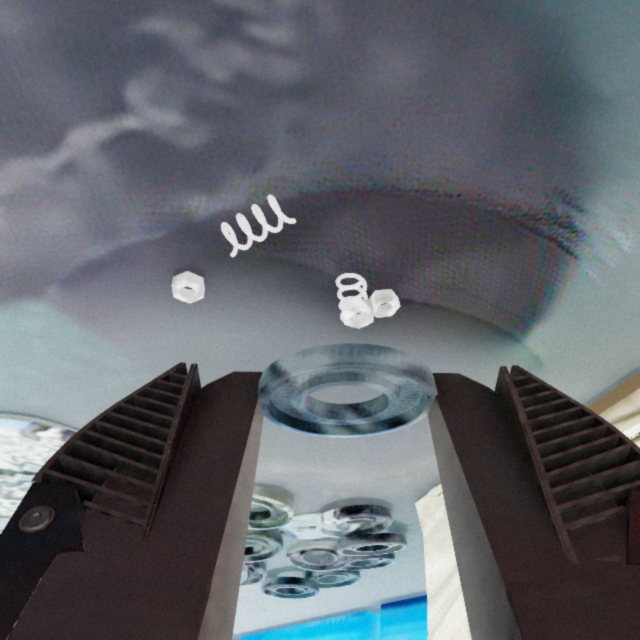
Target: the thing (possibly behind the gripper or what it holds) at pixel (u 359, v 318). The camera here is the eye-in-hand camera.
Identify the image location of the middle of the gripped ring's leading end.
[345, 386]
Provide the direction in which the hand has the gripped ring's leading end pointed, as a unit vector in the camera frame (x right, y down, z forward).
[0.00, -0.84, 0.55]
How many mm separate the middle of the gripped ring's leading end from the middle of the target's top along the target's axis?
23.1 mm
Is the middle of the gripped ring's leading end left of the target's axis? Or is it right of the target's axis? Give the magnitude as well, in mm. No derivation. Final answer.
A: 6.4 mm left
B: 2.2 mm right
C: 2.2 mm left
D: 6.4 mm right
A
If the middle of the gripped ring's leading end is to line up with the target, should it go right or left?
Right
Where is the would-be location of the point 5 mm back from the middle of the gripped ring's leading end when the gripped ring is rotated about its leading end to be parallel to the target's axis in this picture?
[347, 402]
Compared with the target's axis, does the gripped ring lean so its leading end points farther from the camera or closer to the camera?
Closer
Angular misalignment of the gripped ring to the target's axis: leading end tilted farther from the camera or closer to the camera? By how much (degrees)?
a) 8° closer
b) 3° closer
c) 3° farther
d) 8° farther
a
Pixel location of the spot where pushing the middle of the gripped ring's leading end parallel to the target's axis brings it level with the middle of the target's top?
[338, 323]
